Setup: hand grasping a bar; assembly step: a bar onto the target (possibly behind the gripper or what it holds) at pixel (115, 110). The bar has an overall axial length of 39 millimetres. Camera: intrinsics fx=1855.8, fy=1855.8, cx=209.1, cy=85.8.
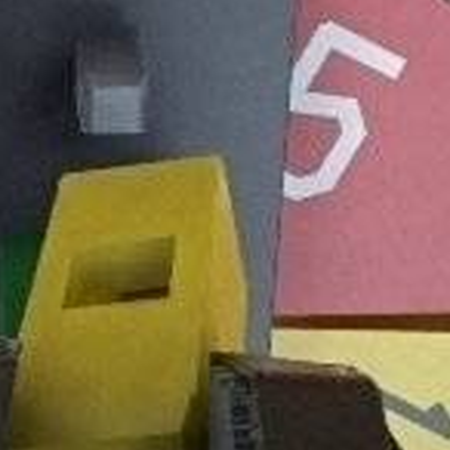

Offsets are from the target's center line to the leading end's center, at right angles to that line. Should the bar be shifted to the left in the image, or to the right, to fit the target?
It should be shifted to the left.
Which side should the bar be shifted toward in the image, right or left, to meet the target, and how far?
Left, 1 mm
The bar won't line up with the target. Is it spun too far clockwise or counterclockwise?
It's spun 13° too far counterclockwise.
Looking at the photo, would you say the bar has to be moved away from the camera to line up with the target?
No
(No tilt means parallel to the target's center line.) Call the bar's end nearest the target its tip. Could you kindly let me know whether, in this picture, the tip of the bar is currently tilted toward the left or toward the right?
The tip is tilted toward the right.
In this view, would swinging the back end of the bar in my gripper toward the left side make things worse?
Yes
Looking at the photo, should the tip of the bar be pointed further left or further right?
It should be pointed further left.
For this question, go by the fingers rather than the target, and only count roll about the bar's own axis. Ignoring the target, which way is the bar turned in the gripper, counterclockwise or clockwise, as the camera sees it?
It's turned counterclockwise in the gripper.
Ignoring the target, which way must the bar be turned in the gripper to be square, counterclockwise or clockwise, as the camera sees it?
It must be turned clockwise in the gripper.
